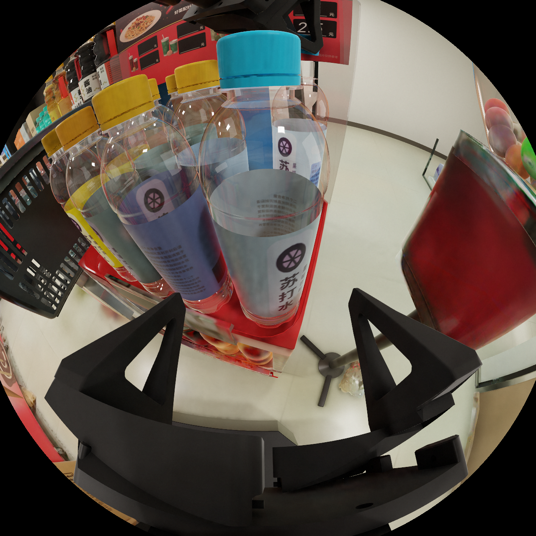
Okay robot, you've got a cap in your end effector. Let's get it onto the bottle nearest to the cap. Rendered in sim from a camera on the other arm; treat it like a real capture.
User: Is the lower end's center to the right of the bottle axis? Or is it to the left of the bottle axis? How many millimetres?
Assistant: right, 1.0 mm

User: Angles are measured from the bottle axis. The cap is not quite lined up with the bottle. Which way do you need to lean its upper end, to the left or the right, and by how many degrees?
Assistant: To the left, 8°

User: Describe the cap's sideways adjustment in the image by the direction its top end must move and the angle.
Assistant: Left, 8°

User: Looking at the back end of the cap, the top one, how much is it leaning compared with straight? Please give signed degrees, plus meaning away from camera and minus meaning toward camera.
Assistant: -10°

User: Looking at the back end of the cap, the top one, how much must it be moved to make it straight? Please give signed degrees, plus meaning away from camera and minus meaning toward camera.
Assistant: +10°
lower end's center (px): [303, 52]
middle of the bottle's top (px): [302, 61]
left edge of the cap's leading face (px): [287, 49]
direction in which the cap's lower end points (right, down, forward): [-0.09, 0.38, 0.92]
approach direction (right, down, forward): [0.03, 0.55, 0.83]
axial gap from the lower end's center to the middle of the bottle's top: 10.6 mm
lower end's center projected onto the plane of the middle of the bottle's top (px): [303, 61]
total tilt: 13°
